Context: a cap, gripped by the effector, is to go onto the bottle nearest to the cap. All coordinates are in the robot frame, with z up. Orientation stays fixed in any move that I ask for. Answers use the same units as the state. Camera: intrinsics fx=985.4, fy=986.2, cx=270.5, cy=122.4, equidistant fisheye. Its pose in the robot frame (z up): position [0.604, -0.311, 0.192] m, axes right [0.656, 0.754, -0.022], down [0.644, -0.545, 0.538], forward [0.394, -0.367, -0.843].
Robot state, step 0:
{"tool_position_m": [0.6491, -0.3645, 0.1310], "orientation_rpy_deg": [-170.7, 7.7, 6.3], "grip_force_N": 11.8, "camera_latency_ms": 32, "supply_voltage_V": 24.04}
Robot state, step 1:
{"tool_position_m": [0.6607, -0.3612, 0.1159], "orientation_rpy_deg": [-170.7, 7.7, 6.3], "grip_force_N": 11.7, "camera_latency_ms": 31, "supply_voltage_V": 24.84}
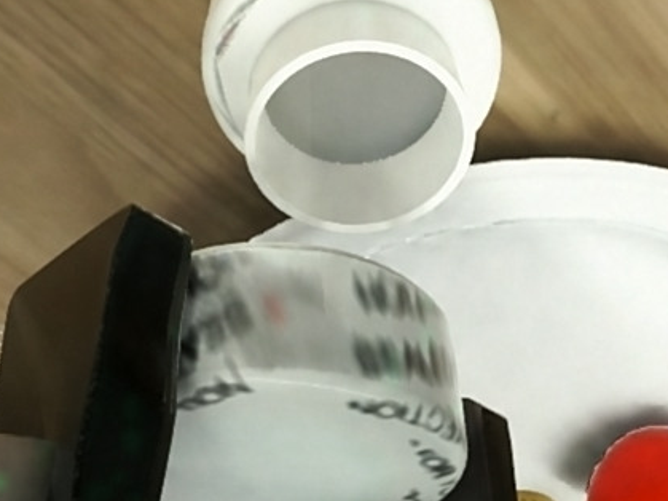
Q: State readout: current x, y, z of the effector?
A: [0.6607, -0.3612, 0.1159]

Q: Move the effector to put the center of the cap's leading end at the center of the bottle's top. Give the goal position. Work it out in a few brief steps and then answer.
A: Now at [0.6607, -0.3612, 0.1159]
Move by [0.0044, 0.0107, -0.0343]
x: 0.6607 + 0.0044 = 0.6651
y: -0.3612 + 0.0107 = -0.3505
z: 0.1159 - 0.0343 = 0.0816
=> [0.6651, -0.3505, 0.0816]
